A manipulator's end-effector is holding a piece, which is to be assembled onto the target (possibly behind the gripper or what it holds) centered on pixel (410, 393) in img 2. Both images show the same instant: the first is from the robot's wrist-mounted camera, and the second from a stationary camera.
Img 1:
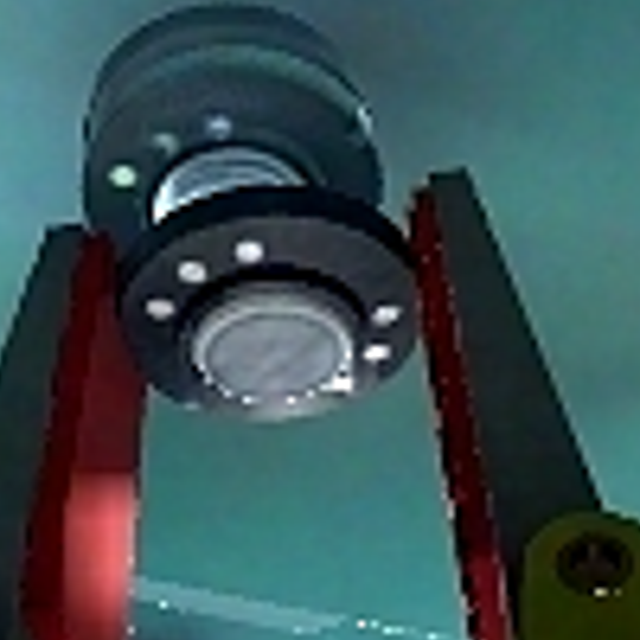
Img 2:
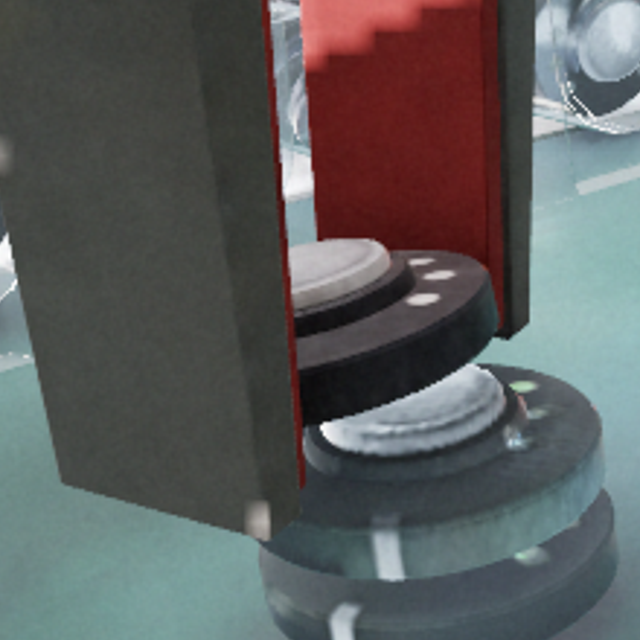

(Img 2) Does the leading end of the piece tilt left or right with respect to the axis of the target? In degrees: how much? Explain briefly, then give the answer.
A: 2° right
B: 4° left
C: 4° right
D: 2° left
Leading end at (319, 359)
10 mm back along its center line: (295, 263)
If it were straight, that would be at (302, 264)
The difference has a component of 7.2 px left
At about 10.41 px/mm, that's 7.2 / 10.41 = 0.7 mm
Its tail end leans asin(0.7 / 10) = 4° that way, so its leading end points right
Answer: C
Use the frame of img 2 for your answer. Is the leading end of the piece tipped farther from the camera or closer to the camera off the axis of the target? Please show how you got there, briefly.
Leading end at (319, 359)
10 mm back along its center line: (295, 263)
If it were straight, that would be at (302, 264)
The difference has a component of 2.0 px farther from the camera
At about 3.19 px/mm, that's 2.0 / 3.19 = 0.6 mm
Its tail end leans asin(0.6 / 10) = 3° that way, so its leading end points closer to the camera
Answer: closer
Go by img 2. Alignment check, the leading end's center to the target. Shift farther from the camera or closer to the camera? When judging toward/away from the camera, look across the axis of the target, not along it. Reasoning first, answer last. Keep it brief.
Img 2: leading end at (319, 359), target at (410, 393)
Img 1: leading end at (269, 293), target at (233, 221)
Let g be the gap along the axis, d the offset away from img 2's camera, and s the offset to the right in img 2
s ≈ -8.2 mm
In img 2 it looks 4.7 mm out along the axis: 0.92 g + 0.4 d + 0.01 s = 4.7
In img 1 it looks 3.9 mm across the axis (right is positive): -0.72 d - 0.69 s = 3.9
Solving: g = 4.1 mm, d = 2.4 mm
Answer: closer
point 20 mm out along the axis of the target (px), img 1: (237, 342)
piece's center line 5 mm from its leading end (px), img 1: (271, 325)
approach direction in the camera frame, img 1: [-0.13, -0.63, 0.76]
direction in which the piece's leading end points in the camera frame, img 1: [-0.13, -0.70, 0.70]
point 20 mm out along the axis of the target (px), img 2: (379, 198)
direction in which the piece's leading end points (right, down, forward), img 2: [0.22, 0.94, 0.25]
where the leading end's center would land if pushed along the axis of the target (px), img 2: (325, 398)
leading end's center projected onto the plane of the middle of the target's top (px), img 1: (267, 270)
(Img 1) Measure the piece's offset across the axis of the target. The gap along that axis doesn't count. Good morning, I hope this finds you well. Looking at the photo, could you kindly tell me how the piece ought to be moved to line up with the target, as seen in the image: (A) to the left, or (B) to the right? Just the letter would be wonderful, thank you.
A
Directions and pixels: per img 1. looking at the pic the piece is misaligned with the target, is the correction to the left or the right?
to the left
